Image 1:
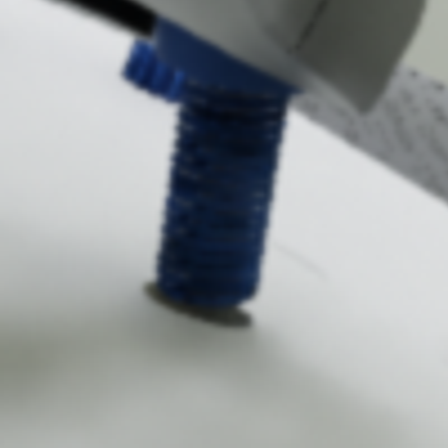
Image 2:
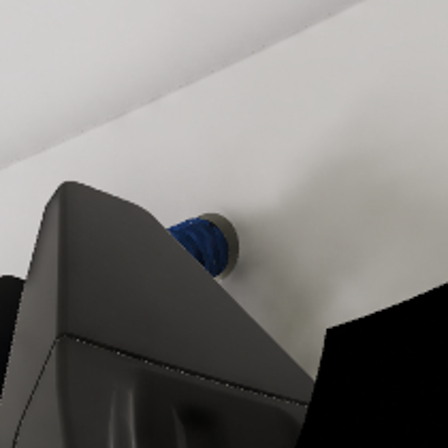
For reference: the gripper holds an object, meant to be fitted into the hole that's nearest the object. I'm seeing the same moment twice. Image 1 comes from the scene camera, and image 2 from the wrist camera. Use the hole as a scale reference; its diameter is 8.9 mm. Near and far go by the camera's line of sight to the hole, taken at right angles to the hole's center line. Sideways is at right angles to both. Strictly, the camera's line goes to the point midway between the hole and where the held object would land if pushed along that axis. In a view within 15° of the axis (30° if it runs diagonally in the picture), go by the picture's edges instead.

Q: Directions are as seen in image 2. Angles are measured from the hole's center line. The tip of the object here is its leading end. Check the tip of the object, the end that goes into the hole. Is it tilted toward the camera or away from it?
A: Away from it
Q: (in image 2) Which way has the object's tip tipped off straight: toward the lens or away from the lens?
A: Away from the lens, by 6.8°.
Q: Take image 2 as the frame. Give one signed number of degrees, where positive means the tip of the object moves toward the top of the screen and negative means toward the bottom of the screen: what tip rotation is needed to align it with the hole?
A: -14.2
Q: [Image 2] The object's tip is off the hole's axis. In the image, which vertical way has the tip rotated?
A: Up
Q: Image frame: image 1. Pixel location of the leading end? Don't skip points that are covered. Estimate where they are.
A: [206, 285]
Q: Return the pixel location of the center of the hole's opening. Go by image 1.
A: [200, 303]
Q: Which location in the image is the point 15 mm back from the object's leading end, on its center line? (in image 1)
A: [231, 122]
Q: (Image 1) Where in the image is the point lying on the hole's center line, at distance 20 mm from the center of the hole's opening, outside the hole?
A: [285, 88]
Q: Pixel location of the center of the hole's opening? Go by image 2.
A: [209, 248]
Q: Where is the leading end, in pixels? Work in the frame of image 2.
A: [200, 248]
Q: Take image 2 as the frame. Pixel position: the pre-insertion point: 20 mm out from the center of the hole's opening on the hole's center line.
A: [103, 246]
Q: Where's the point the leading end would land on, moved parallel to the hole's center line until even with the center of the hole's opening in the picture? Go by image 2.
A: [208, 248]
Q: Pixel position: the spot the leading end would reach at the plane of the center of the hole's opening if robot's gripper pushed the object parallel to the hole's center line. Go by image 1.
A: [199, 303]
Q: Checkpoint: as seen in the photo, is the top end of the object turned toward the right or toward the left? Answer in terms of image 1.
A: left
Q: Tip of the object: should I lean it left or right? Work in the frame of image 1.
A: Left.
